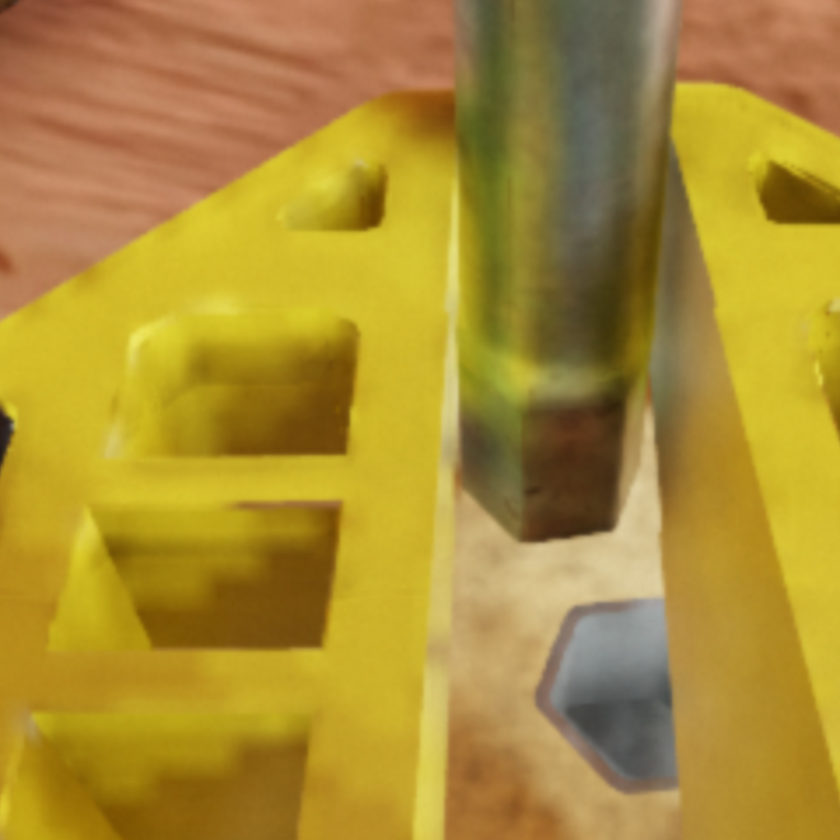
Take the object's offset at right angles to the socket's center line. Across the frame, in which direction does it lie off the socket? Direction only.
left
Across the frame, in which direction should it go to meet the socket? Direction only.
right
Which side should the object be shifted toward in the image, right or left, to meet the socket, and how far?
Right, 10 mm
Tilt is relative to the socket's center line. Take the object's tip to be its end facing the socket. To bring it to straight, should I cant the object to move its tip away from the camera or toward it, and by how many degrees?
Tip toward the camera, 2°
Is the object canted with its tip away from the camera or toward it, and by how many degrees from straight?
Tip away from the camera, 2°
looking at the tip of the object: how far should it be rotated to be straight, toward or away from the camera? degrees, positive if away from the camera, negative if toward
-2°
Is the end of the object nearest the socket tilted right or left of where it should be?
right
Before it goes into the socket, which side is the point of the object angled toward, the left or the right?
It's angled toward the right.
